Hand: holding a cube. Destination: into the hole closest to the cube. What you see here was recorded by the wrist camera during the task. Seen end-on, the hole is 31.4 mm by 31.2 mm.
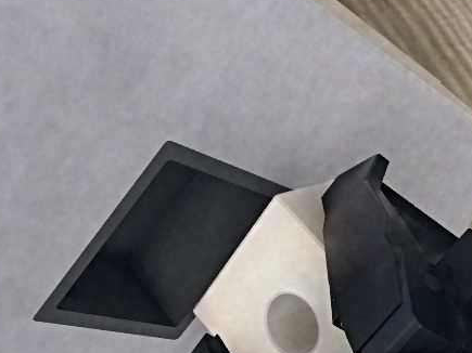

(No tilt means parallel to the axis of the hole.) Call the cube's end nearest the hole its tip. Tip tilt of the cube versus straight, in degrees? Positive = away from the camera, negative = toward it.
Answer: -12.1°

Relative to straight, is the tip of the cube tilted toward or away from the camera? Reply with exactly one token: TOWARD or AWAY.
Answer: TOWARD

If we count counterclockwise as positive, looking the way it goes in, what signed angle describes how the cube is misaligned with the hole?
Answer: 19.6°

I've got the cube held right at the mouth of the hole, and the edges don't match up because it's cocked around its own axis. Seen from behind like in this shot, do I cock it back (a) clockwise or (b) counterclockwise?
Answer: a

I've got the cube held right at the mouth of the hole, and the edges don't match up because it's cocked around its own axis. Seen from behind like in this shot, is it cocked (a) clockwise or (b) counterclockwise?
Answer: b

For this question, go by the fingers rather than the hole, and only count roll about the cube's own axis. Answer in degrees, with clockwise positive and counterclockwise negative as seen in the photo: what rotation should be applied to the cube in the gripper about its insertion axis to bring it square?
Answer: +8.7°

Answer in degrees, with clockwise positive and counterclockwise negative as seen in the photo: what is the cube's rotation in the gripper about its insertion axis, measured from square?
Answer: -8.7°

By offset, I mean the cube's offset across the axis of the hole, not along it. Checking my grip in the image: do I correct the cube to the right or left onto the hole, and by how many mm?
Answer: Left, 16.0 mm

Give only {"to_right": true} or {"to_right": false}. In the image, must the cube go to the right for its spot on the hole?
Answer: {"to_right": false}
